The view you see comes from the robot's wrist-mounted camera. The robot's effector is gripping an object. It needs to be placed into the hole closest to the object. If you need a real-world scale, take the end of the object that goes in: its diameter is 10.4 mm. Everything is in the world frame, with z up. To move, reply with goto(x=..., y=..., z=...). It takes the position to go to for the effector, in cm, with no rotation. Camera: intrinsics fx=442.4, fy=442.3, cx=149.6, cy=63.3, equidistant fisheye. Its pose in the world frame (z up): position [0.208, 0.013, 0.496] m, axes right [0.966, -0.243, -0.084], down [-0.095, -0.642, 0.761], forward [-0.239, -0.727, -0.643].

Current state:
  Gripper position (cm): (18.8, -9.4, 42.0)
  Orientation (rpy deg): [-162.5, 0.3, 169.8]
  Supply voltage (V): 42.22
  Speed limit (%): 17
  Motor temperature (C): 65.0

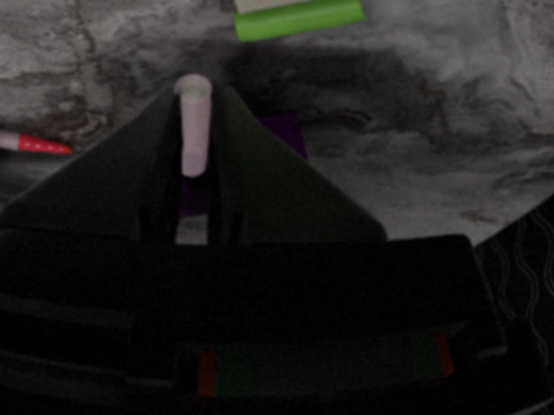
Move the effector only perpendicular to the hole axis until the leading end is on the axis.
goto(x=19.0, y=-9.5, z=42.2)
